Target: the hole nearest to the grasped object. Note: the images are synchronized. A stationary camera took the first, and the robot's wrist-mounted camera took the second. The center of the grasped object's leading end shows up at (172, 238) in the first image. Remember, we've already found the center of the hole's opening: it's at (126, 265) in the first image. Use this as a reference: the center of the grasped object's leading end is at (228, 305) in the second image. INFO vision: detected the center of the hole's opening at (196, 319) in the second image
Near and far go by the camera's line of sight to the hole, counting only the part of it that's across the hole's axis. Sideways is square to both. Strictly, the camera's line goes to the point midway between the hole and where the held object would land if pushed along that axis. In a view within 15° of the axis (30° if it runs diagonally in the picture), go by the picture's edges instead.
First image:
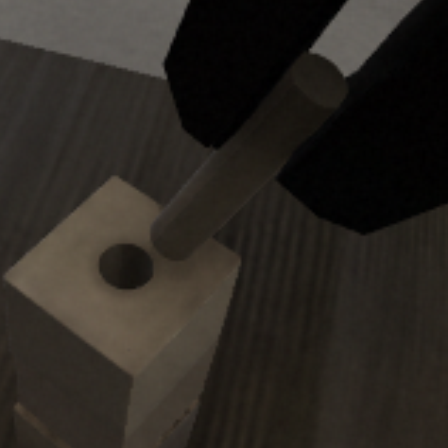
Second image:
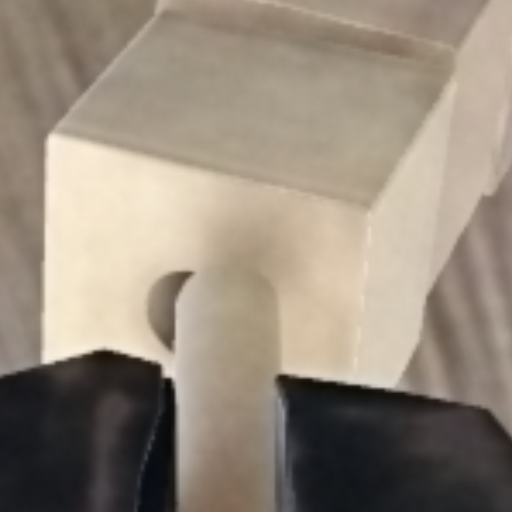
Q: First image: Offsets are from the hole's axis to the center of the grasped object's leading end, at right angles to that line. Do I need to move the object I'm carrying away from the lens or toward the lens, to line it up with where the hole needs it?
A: I need to move it toward the lens.
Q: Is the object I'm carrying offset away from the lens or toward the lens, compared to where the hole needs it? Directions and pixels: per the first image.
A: It's offset away from the lens.
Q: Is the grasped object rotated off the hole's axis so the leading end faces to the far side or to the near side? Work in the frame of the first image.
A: Far side
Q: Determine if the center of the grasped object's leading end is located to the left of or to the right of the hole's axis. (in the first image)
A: Right
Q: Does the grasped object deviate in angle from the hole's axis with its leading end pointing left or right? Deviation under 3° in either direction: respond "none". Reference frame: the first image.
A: Left
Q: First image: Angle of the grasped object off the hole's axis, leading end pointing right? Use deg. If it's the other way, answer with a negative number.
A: -18.5
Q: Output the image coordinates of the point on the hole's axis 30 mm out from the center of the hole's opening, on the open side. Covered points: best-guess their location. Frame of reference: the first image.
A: (139, 144)
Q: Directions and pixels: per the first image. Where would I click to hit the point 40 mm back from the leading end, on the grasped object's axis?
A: (295, 106)
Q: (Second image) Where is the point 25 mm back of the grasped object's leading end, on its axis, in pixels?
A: (227, 475)
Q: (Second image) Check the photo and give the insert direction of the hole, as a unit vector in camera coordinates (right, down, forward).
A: [0.36, -0.53, 0.77]
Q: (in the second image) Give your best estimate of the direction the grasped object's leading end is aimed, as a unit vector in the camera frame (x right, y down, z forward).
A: [0.02, -0.53, 0.85]
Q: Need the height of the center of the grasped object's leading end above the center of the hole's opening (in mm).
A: 5.6 mm
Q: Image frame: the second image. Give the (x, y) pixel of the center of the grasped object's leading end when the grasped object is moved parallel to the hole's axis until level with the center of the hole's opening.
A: (250, 272)
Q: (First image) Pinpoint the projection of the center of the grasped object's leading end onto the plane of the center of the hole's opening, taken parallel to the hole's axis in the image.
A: (169, 258)
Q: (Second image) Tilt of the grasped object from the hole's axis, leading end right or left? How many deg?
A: Left, 16.2°
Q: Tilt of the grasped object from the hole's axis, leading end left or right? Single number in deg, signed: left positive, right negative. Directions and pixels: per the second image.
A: 16.2
